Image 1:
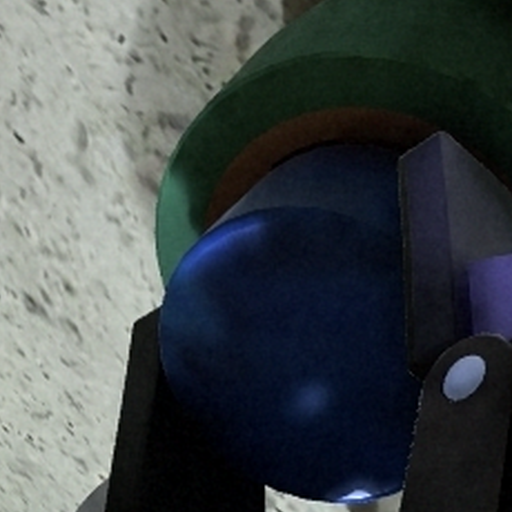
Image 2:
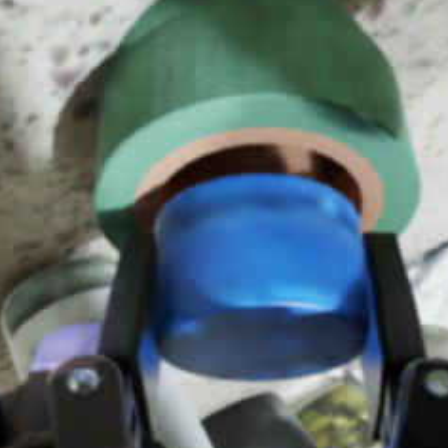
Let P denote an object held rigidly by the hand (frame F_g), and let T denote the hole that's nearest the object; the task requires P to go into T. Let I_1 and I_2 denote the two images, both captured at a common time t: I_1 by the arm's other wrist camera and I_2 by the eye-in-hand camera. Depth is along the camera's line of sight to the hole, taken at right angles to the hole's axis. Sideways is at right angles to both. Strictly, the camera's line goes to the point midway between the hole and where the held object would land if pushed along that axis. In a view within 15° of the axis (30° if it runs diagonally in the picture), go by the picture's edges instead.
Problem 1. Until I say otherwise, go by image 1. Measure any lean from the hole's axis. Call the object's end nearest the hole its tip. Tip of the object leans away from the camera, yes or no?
Yes
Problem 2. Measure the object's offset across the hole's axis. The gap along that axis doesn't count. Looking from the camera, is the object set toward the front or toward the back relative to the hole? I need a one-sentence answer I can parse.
It is set toward the front.
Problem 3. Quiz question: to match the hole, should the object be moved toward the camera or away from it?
Away from it
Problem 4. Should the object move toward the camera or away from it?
away
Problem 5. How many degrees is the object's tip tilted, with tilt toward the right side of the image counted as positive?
4°
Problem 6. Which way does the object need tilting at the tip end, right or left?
Left
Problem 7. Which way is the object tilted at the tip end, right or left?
Right
